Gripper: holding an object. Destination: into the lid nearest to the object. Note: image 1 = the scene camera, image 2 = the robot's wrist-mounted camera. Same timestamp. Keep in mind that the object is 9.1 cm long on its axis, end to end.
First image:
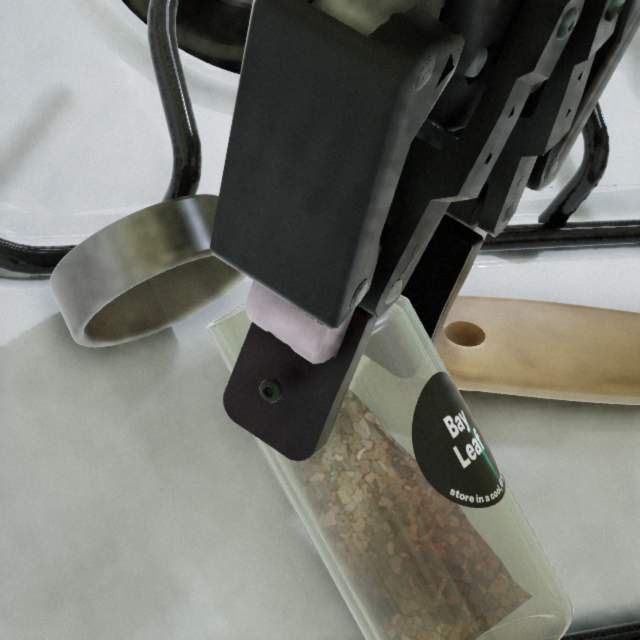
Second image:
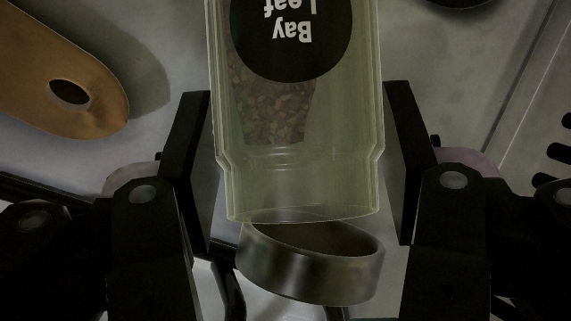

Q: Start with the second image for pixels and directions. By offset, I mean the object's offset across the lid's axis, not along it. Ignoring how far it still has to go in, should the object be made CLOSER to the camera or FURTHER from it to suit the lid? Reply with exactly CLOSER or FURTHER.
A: FURTHER
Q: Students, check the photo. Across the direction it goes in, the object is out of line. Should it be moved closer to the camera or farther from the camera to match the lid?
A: Farther
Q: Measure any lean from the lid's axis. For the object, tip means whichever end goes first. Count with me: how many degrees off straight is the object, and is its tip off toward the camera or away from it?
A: 7 degrees, toward the camera.
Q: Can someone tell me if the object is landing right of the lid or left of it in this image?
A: It's landing left of it.
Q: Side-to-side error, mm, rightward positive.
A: -4.2 mm
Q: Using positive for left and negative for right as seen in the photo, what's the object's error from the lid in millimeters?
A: +4.2 mm
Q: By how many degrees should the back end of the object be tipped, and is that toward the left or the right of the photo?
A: 16°, toward the right.
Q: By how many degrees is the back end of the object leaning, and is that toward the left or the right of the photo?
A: 16°, toward the left.
